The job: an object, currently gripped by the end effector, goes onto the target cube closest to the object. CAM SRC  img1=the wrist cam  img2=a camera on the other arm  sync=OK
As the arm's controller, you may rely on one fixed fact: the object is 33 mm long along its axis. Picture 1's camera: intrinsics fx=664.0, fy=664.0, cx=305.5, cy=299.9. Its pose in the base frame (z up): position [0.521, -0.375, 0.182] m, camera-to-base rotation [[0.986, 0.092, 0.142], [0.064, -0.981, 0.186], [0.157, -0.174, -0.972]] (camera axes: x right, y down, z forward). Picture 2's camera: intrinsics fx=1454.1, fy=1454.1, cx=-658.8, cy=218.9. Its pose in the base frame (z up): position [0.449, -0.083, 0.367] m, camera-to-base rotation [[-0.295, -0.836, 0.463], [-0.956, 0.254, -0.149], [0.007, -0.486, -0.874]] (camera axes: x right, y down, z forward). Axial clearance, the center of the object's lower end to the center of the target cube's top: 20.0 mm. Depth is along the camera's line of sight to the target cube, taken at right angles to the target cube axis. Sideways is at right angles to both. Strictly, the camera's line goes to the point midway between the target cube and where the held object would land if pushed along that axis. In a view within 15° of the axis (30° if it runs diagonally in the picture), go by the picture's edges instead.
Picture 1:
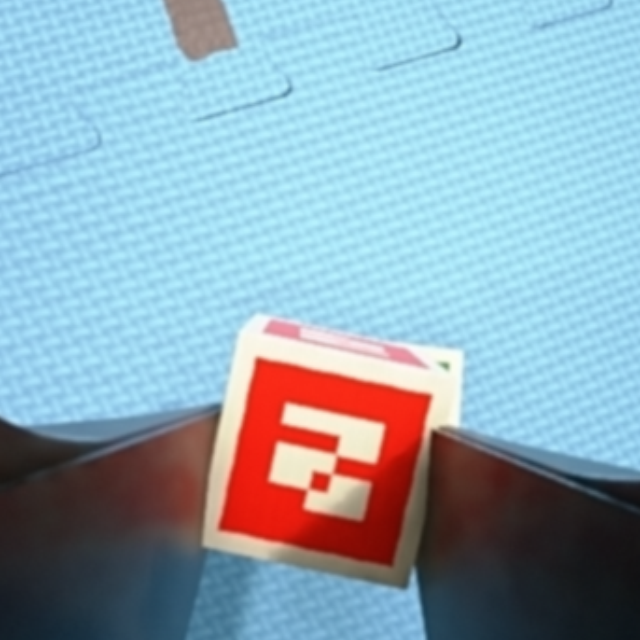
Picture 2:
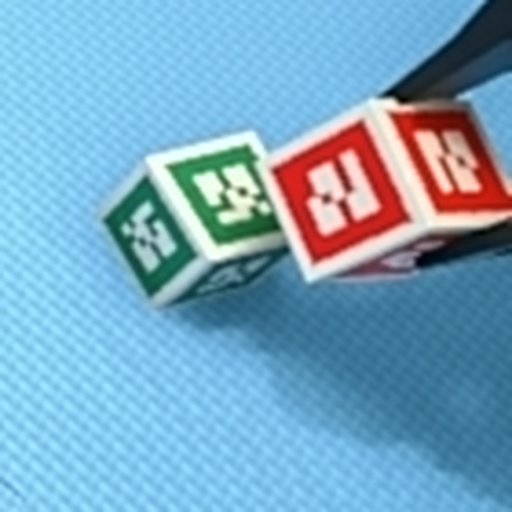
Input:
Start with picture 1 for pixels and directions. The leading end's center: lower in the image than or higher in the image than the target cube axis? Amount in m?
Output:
0.0001 m lower
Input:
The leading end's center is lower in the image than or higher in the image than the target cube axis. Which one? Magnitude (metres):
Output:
0.0001 m lower
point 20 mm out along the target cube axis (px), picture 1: [420, 412]
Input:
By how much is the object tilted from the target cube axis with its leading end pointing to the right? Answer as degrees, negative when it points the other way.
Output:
9
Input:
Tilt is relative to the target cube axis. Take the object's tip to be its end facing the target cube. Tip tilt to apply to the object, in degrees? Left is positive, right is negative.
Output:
+9°
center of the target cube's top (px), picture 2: [232, 194]
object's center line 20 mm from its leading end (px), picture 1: [322, 439]
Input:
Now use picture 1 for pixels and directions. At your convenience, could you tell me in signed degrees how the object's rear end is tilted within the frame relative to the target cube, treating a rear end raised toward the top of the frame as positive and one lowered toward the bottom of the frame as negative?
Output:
-13°
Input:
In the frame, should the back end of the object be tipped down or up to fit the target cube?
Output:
up
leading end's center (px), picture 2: [328, 220]
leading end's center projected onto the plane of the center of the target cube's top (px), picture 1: [304, 413]
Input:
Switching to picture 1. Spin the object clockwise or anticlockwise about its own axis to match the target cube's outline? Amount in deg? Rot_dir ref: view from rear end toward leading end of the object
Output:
6 deg anticlockwise
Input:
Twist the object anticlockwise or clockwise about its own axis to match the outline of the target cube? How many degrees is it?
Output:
6 deg anticlockwise
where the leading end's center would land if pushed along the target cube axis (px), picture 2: [282, 257]
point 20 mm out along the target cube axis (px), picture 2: [275, 154]
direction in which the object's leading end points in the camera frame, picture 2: [-0.28, 0.41, 0.87]
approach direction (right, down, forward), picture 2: [-0.01, 0.49, 0.87]
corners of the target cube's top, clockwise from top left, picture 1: [328, 334], [463, 350], [456, 493], [315, 480]
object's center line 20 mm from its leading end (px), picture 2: [401, 185]
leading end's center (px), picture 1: [319, 412]
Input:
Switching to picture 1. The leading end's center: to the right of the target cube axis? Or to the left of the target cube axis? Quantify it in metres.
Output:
0.0205 m left
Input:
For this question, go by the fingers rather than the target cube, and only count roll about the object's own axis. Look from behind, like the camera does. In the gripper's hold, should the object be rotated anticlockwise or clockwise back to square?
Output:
It should be rotated anticlockwise by 8 degrees.
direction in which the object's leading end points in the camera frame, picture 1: [0.00, -0.06, 1.00]
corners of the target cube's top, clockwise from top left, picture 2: [145, 157], [252, 130], [322, 232], [211, 261]
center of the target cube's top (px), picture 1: [392, 413]
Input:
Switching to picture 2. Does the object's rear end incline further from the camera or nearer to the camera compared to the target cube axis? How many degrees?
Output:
11 deg further
